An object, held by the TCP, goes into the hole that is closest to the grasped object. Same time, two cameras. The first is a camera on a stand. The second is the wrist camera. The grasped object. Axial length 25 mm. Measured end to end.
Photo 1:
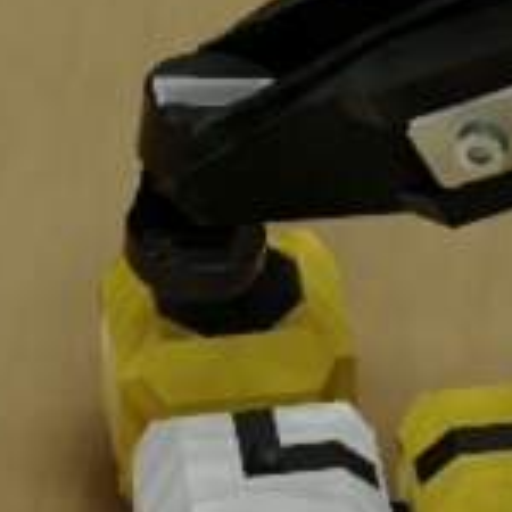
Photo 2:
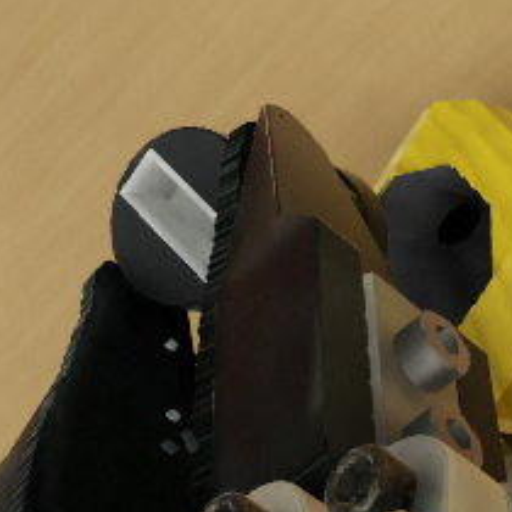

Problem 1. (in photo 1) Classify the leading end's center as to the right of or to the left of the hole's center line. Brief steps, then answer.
Leading end at [190, 265], hole at [225, 285]
Gap along the axis ≈ 7.5 mm
Pushed straight in, it lands at [191, 312]
Its miss has a component of 34.5 px to the left
Scale that way ≈ 8.29 px/mm
Offset = 34.5 / 8.29 = 4.2 mm
So: left
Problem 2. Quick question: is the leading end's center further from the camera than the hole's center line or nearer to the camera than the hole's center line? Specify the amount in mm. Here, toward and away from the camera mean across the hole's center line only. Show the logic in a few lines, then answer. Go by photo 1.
Photo 1: leading end at [190, 265], hole at [225, 285]
Photo 2: leading end at [326, 248], hole at [421, 252]
Let g be the gap along the axis, d the offset away from photo 1's camera, and s the offset to the right in photo 1
s ≈ -4.2 mm
In photo 1 it looks 2.5 mm out along the axis: 0.76 g + 0.65 d = 2.5
In photo 2 it looks 9.5 mm out along the axis: 0.65 g - 0.43 d - 0.63 s = 9.5
Solving: g = 7.4 mm, d = -4.8 mm
So: 4.8 mm nearer
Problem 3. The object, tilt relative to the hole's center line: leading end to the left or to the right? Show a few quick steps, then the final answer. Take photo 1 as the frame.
Leading end at [190, 265]
20 mm back along its center line: [210, 128]
If it were straight, that would be at [187, 137]
The difference has a component of 22.9 px to the right
At about 8.48 px/mm, that's 22.9 / 8.48 = 2.7 mm
Its tail end leans asin(2.7 / 20) = 8° that way, so its leading end points to the left
So: left
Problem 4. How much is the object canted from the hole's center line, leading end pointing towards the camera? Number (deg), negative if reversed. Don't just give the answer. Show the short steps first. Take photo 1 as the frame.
Leading end at [190, 265]
20 mm back along its center line: [210, 128]
If it were straight, that would be at [187, 137]
The difference has a component of 10.3 px further from the camera
At about 5.41 px/mm, that's 10.3 / 5.41 = 1.9 mm
Its tail end leans asin(1.9 / 20) = 5° that way, so its leading end points nearer to the camera
So: 5
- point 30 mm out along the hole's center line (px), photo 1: [222, 93]
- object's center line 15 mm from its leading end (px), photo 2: [243, 230]
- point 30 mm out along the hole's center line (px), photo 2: [216, 206]
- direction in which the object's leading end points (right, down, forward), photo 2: [0.57, 0.15, 0.81]
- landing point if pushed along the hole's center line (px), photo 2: [373, 258]
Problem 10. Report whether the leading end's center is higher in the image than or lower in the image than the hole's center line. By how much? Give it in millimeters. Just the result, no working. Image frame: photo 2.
1.6 mm lower
